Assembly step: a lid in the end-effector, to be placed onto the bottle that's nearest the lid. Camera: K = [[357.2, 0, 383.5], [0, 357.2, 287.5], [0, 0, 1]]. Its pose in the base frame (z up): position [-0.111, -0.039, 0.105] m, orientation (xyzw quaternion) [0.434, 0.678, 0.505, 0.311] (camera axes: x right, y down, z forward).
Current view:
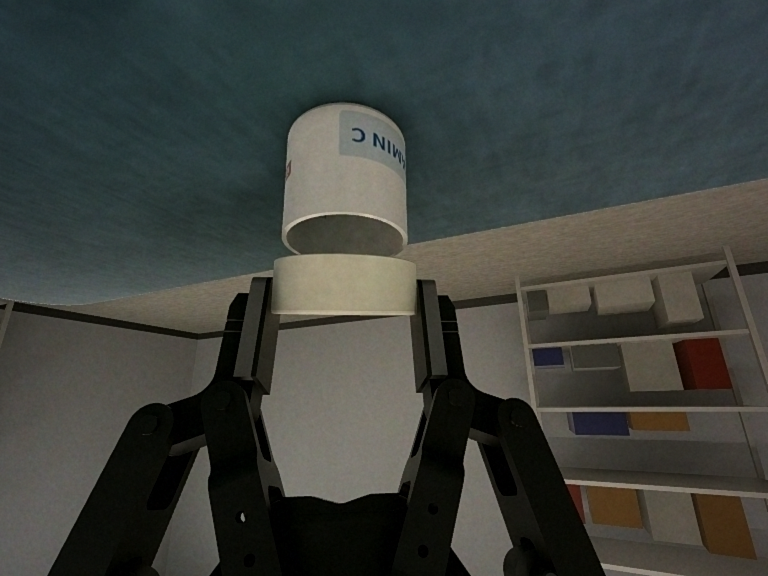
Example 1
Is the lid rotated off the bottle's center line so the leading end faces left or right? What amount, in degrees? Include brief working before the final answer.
Leading end at [346, 264]
10 mm back along its center line: [346, 290]
If it were straight, that would be at [346, 289]
The difference has a component of 0.0 px left
At about 2.66 px/mm, that's 0.0 / 2.66 = 0.0 mm
Its back end leans asin(0.0 / 10) = 0° that way
=> 0°

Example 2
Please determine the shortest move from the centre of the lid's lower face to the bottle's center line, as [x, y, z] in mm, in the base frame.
[0.4, -0.3, 0.0]

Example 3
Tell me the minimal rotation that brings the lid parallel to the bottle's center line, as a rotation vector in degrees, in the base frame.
[4, -13, 0]

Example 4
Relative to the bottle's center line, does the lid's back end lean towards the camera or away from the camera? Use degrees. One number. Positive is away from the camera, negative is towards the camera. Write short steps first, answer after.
Leading end at [346, 264]
10 mm back along its center line: [346, 290]
If it were straight, that would be at [346, 289]
The difference has a component of 1.8 px away from the camera
At about 0.77 px/mm, that's 1.8 / 0.77 = 2.3 mm
Its back end leans asin(2.3 / 10) = 13° that way, so its leading end points towards the camera
=> 13

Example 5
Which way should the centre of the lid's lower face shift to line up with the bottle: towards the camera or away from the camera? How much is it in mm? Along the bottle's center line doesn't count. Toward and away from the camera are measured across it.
away, 0.2 mm
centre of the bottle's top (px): [345, 242]
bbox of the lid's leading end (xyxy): [274, 252, 416, 271]
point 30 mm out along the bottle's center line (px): [344, 317]
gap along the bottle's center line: 9.1 mm
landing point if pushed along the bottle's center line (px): [346, 242]
